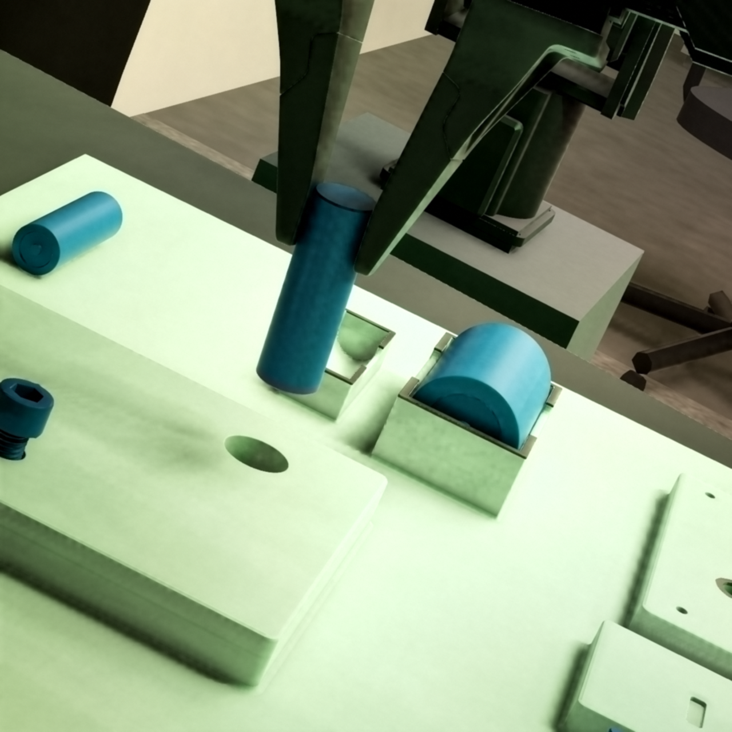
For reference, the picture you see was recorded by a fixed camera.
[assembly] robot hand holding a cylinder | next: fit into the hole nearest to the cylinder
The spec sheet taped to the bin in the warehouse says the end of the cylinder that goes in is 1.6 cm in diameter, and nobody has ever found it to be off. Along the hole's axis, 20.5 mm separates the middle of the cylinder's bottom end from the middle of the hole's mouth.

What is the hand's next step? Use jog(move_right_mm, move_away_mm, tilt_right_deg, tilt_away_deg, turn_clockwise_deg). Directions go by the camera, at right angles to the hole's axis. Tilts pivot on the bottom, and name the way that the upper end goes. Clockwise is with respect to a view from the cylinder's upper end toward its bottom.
jog(0.3, -1.6, 5, 2, 0)
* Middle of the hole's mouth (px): (256, 453)
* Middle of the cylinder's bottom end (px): (287, 379)
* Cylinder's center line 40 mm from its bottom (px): (335, 232)
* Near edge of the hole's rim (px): (250, 466)
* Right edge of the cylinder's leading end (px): (318, 390)
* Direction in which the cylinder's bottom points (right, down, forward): [-0.30, 0.87, 0.39]
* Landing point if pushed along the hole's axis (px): (256, 450)
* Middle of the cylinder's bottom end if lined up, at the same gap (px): (287, 382)
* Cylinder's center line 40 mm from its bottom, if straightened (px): (349, 235)
